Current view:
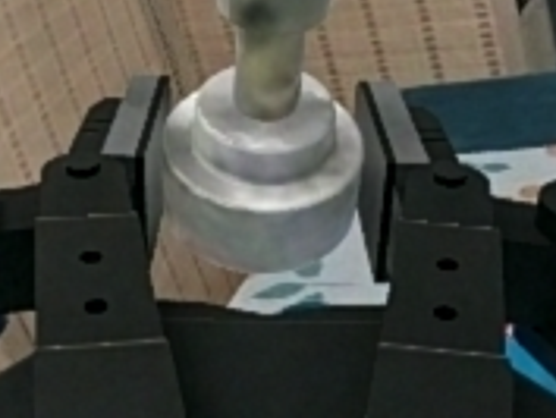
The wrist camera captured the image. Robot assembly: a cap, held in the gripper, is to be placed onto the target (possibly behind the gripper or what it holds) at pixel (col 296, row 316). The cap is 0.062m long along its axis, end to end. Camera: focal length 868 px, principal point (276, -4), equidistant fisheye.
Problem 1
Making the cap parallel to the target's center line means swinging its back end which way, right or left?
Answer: Left

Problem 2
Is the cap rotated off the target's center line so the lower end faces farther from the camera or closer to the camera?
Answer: Farther

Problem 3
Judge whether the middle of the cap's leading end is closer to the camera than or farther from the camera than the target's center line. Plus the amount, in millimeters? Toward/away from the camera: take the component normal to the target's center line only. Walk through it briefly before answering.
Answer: Lower end at (258, 202), target at (296, 316)
Gap along the axis ≈ 29.0 mm
Pushed straight on, it lands at (296, 323)
Its miss has a component of 6.8 px closer to the camera
Scale that way ≈ 2.76 px/mm
Offset = 6.8 / 2.76 = 2.5 mm
=> Closer, 2.5 mm

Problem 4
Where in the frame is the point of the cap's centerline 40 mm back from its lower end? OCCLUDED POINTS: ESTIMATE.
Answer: (272, 24)

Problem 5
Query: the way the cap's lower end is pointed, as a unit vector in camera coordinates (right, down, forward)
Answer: [-0.07, 0.85, 0.52]

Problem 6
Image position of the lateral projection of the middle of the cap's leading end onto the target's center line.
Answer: (258, 196)
